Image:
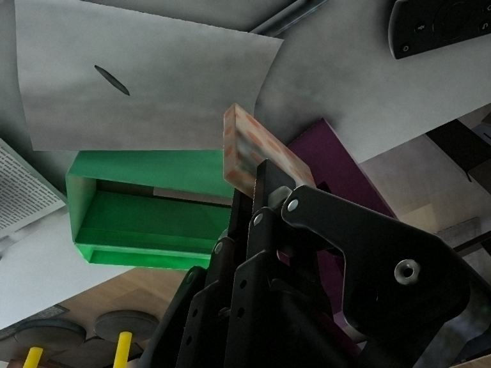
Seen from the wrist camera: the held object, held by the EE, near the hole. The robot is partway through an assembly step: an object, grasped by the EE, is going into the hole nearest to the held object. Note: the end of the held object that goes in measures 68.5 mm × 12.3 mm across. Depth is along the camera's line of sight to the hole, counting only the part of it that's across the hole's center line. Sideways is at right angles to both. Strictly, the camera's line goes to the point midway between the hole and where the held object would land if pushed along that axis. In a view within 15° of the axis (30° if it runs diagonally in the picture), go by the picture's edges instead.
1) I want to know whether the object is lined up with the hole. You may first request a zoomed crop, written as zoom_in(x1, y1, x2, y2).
zoom_in(140, 88, 420, 368)
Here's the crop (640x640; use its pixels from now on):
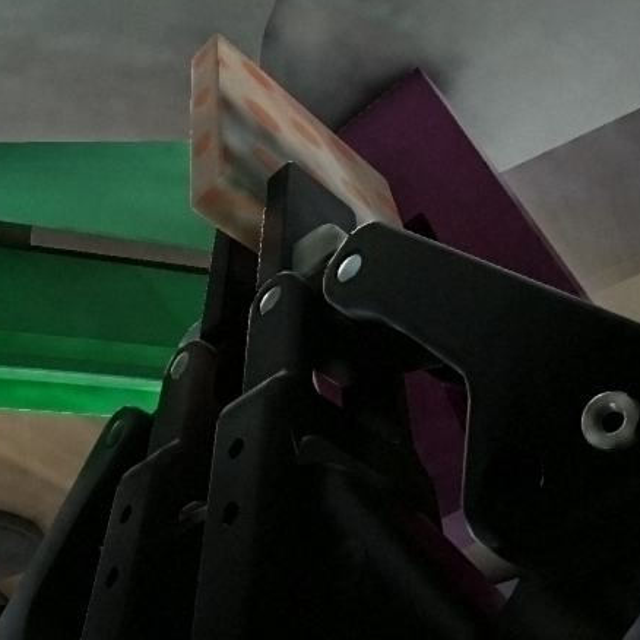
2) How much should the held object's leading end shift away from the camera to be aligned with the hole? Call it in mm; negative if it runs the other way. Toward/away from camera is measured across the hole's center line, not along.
-13.9
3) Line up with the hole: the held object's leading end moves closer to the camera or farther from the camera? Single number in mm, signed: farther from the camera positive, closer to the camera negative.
-13.9
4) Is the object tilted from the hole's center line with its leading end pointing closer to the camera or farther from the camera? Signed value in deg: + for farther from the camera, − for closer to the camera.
-5
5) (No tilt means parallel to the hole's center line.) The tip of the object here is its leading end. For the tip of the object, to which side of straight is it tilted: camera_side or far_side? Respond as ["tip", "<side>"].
["tip", "camera_side"]
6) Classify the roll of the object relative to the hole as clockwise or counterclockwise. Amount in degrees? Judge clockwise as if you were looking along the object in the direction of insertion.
clockwise, 3°
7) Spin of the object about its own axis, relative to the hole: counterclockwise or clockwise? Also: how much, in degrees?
clockwise, 3°
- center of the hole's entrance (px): (441, 309)
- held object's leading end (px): (397, 260)
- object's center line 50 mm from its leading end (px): (271, 171)
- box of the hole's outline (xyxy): [379, 210, 525, 436]
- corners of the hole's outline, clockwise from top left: (379, 241), (422, 210), (525, 402), (465, 436)
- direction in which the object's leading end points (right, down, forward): [0.75, 0.49, 0.45]
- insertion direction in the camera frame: [0.68, 0.50, 0.54]
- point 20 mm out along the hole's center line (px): (401, 277)
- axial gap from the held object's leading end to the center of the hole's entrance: 11.6 mm
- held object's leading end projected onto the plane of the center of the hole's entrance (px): (418, 278)
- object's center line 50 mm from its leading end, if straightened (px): (285, 168)
